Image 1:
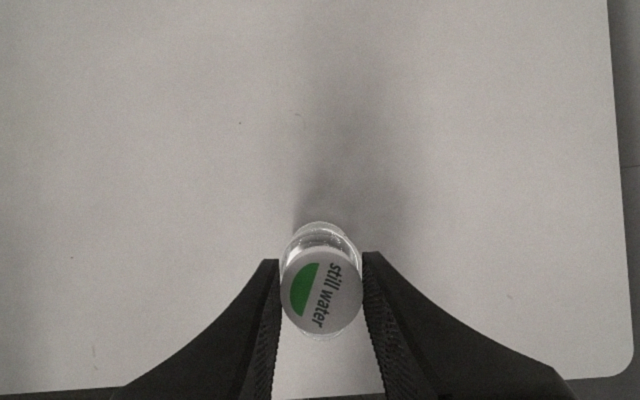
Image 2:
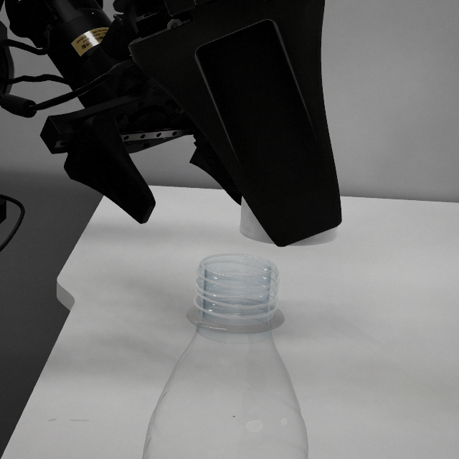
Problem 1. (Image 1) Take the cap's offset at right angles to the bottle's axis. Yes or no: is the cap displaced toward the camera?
Yes
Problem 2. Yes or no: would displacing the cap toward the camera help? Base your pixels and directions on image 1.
No
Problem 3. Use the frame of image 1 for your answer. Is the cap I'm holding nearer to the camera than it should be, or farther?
It's nearer than it should be.
